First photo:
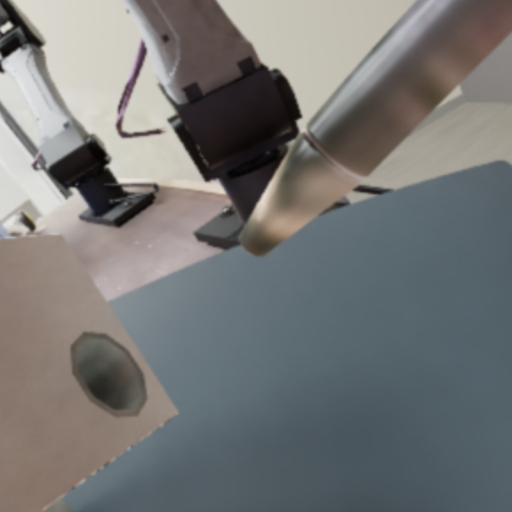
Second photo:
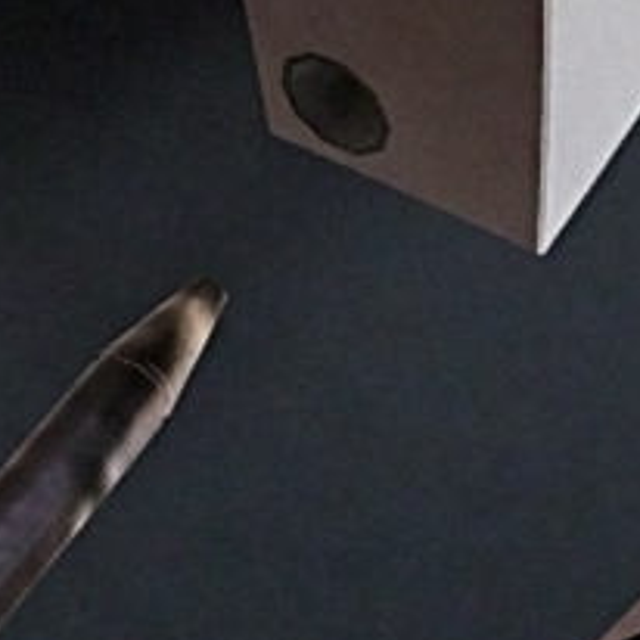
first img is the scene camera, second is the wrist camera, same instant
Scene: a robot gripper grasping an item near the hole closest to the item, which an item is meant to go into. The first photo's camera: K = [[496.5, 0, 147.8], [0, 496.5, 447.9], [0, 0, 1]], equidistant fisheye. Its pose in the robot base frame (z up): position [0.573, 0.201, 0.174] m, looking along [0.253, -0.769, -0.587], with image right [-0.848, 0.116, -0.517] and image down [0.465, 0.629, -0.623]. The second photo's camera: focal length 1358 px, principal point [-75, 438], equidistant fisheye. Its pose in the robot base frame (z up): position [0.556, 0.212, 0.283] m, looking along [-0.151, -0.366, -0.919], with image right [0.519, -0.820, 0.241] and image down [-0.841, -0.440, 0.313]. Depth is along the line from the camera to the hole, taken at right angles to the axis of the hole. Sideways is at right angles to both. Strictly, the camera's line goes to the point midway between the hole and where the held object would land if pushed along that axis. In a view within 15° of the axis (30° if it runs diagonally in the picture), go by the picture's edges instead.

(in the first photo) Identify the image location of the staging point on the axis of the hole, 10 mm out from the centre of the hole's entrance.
[153, 341]
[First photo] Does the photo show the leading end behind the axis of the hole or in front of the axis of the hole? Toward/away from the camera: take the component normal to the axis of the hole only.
Behind
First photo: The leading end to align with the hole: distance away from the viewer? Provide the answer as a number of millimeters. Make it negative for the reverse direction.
-2.2
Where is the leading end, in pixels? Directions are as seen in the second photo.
[212, 288]
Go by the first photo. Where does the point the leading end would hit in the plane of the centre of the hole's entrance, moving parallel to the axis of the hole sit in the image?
[107, 356]
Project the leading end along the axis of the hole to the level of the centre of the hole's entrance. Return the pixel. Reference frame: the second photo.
[355, 123]
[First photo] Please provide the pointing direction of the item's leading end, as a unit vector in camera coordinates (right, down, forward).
[-0.46, 0.44, 0.77]
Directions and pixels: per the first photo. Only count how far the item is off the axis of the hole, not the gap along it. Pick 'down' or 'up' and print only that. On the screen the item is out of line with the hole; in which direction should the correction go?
down
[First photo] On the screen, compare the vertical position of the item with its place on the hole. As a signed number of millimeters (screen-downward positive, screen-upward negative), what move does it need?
+2.6 mm
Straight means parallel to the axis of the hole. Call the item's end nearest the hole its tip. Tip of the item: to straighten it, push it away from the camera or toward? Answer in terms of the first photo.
Toward
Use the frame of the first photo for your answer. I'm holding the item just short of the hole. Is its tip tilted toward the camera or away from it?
Away from the camera.
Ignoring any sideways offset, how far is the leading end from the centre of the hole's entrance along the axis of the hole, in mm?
30.0 mm
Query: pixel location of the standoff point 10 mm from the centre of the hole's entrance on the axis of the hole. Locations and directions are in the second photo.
[289, 156]
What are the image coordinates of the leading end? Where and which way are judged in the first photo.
[249, 247]
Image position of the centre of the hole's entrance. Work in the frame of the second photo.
[334, 105]
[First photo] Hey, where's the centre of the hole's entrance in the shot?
[110, 373]
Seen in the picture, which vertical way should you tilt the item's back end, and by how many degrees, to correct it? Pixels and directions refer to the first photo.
Down, 11.2°
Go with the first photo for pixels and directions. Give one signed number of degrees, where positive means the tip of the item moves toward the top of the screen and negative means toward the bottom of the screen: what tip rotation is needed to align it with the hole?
11.2
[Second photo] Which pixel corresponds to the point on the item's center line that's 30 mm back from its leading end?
[68, 464]
